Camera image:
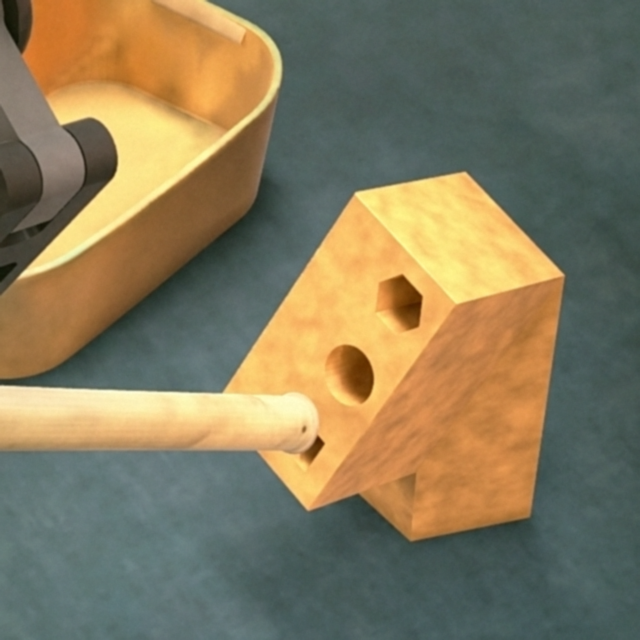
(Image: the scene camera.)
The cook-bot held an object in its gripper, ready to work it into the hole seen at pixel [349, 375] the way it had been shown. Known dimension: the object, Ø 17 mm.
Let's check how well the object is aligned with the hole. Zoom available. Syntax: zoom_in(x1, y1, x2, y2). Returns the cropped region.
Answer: zoom_in(140, 190, 460, 510)
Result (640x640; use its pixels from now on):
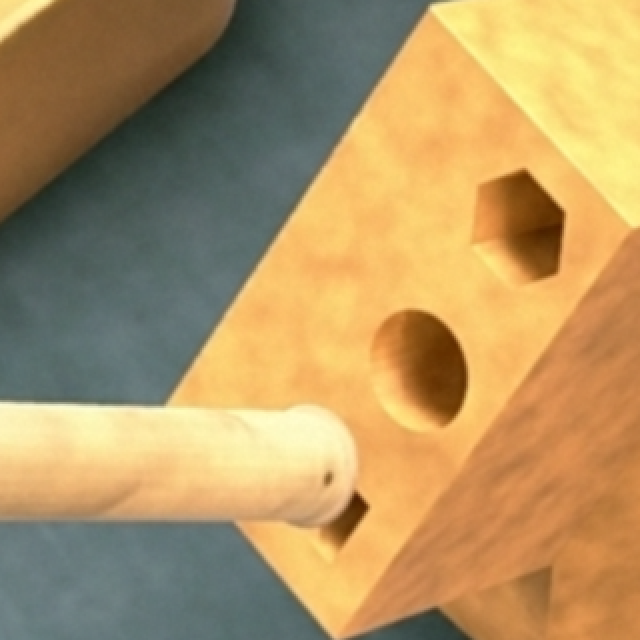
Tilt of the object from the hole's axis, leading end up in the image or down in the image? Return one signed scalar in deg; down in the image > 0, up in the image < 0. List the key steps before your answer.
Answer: Leading end at [307, 467]
50 mm back along its center line: [89, 463]
If it were straight, that would be at [63, 541]
The difference has a component of 67.7 px up in the image
At about 7.74 px/mm, that's 67.7 / 7.74 = 8.7 mm
Its rear end leans asin(8.7 / 50) = 10° that way, so its leading end points down in the image
So: 10
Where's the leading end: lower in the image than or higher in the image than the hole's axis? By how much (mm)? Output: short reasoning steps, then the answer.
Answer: Leading end at [307, 467], hole at [418, 370]
Gap along the axis ≈ 21.6 mm
Pushed straight in, it lands at [403, 437]
Its miss has a component of 59.8 px down in the image
Scale that way ≈ 7.05 px/mm
Offset = 59.8 / 7.05 = 8.5 mm
So: 8.5 mm lower
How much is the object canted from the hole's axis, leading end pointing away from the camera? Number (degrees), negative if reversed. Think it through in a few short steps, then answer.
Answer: Leading end at [307, 467]
50 mm back along its center line: [89, 463]
If it were straight, that would be at [63, 541]
The difference has a component of 40.3 px closer to the camera
At about 5.53 px/mm, that's 40.3 / 5.53 = 7.3 mm
Its rear end leans asin(7.3 / 50) = 8° that way, so its leading end points farther from the camera
So: 8
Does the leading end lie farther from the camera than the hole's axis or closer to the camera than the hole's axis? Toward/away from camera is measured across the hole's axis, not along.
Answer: Farther
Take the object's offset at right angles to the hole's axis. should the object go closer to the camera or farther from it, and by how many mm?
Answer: closer to the camera, 6.2 mm
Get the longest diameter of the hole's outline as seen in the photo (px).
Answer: 125
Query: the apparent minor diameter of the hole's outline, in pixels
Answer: 96
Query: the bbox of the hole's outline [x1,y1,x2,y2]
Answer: [369, 308, 468, 432]
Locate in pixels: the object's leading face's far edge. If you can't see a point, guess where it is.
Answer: [257, 479]
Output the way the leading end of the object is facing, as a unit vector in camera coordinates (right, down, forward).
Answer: [0.55, 0.05, 0.83]
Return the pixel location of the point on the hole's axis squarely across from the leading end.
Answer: [322, 398]
